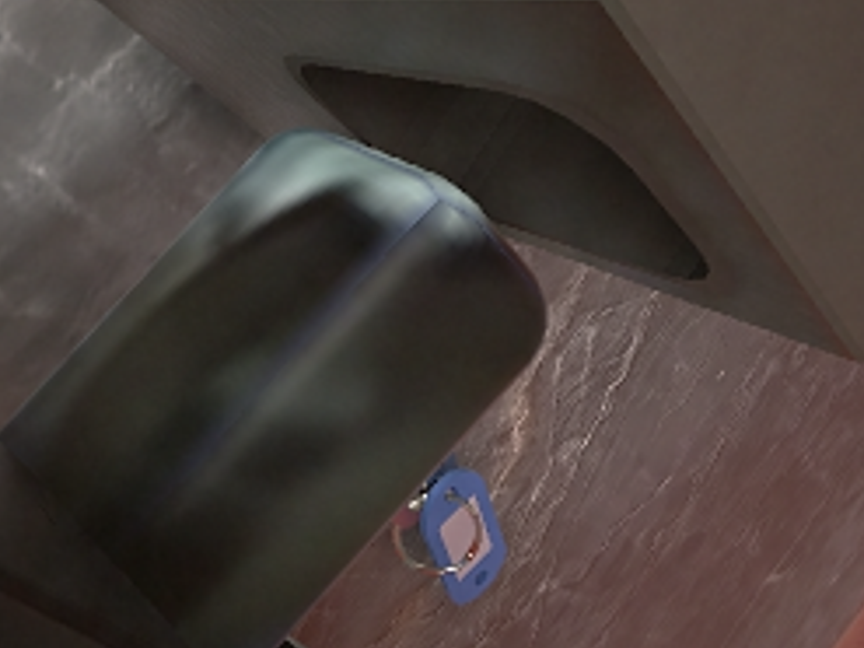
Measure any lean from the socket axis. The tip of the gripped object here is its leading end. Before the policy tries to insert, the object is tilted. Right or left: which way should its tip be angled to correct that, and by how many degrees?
Left, 9 degrees
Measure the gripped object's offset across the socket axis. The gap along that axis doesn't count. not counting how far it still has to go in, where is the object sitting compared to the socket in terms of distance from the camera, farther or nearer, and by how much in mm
farther, 9 mm
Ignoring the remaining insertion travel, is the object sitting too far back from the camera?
Yes.
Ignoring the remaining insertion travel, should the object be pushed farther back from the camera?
No.
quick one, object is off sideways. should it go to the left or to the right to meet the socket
to the right
